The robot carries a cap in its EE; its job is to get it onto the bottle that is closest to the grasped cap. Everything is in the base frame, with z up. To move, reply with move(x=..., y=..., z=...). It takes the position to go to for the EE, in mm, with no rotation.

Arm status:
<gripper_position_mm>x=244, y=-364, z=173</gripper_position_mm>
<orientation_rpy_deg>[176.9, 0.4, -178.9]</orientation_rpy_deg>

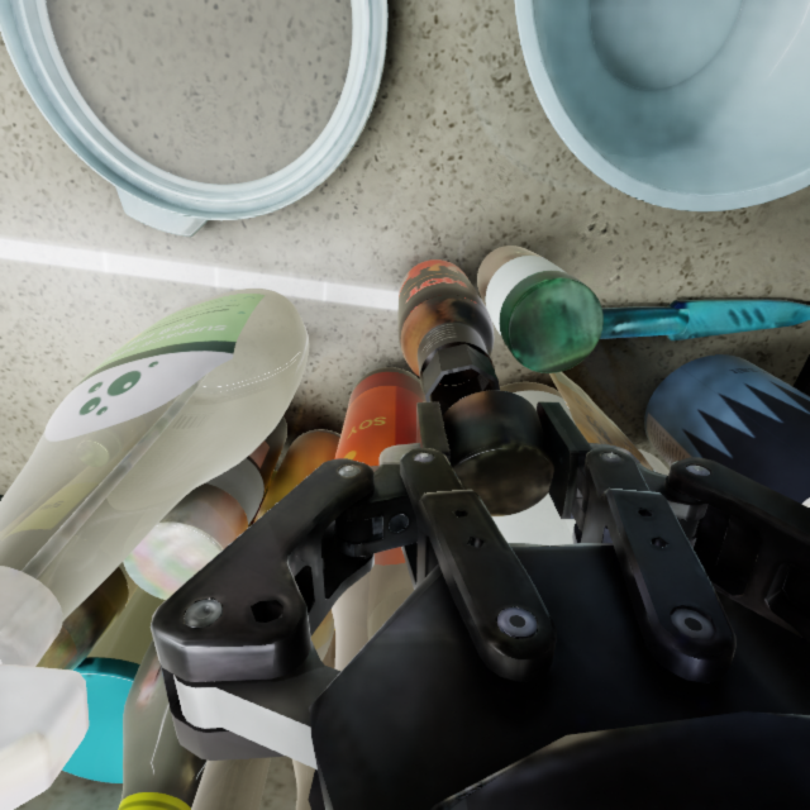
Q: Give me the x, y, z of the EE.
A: x=244, y=-364, z=173
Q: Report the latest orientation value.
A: [176.9, 0.4, -178.9]
